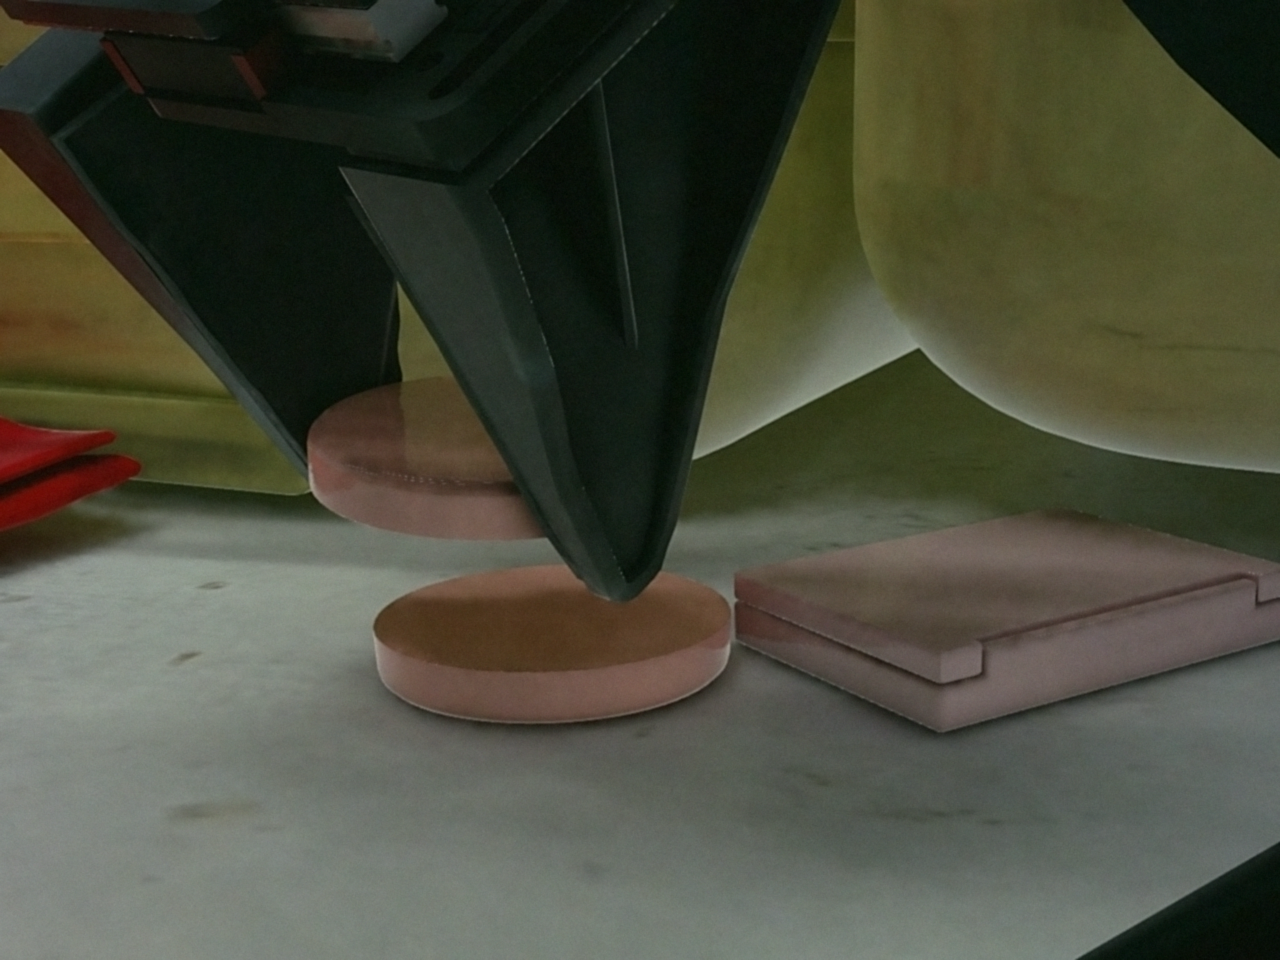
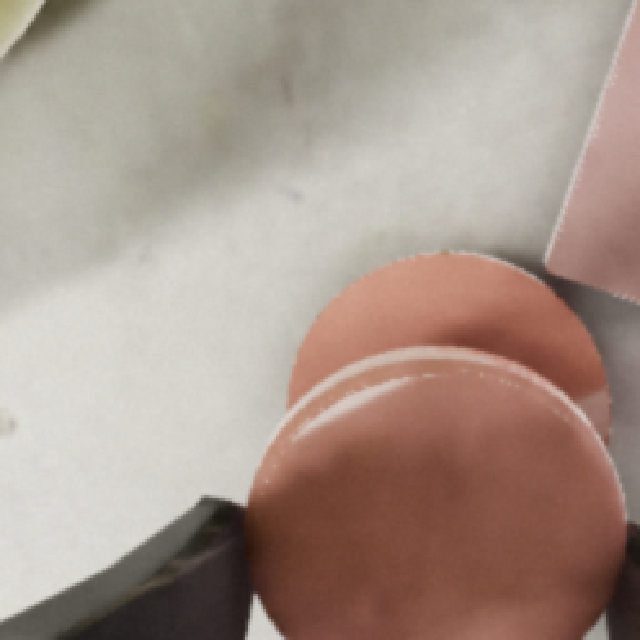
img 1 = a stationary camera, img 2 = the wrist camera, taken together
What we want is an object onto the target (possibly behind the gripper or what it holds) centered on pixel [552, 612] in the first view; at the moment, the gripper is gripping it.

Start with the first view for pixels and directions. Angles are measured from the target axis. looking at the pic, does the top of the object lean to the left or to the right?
right
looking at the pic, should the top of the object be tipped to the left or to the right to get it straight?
left
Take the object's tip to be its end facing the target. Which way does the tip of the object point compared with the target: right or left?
Left
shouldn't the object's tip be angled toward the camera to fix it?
yes
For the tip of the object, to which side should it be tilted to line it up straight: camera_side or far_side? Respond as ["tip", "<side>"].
["tip", "camera_side"]
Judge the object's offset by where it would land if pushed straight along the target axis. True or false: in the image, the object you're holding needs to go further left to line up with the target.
False
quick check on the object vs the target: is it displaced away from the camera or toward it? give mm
toward the camera, 7.0 mm
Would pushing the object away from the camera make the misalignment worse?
No
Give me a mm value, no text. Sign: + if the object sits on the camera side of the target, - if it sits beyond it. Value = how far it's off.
7.0
